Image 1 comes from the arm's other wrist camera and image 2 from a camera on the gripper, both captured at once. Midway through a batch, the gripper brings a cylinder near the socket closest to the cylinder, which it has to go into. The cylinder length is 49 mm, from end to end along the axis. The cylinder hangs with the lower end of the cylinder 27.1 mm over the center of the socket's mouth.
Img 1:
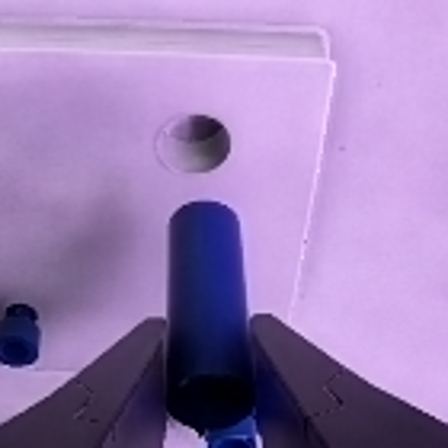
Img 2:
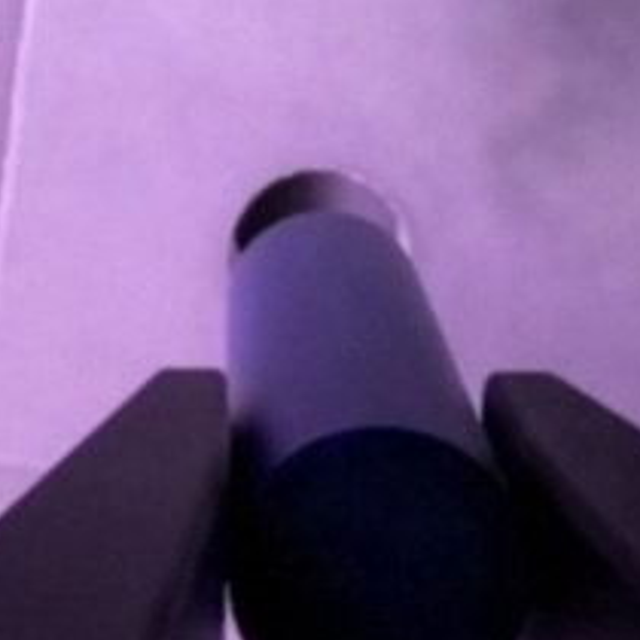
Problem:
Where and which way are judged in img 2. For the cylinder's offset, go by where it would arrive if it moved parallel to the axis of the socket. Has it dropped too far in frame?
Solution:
No
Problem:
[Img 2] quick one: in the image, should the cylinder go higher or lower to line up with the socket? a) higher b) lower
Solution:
b
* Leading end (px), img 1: [203, 227]
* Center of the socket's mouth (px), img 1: [194, 145]
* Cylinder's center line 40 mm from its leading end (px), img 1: [210, 367]
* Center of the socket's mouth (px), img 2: [319, 258]
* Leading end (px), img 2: [324, 307]
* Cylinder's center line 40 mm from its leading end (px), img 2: [363, 504]
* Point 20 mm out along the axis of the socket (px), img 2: [327, 319]
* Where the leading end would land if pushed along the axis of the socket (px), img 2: [314, 226]
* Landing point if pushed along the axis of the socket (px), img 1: [198, 155]
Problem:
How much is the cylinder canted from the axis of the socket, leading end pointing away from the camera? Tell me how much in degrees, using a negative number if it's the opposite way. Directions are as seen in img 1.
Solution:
-0.3
